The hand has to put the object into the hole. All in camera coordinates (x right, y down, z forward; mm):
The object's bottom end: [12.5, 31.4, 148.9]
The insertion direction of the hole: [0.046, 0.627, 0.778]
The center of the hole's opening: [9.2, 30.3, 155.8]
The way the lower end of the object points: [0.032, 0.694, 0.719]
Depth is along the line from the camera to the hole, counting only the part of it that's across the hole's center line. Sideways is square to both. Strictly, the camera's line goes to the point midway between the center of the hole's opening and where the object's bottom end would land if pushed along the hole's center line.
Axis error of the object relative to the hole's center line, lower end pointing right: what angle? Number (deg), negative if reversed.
0

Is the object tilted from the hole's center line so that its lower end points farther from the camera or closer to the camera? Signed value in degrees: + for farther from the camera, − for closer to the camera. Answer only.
-5

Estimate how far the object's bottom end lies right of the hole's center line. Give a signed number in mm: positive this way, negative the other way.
3.9

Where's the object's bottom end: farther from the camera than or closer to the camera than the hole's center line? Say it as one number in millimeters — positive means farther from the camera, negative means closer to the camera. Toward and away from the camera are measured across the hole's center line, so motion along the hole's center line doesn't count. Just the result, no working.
-5.0
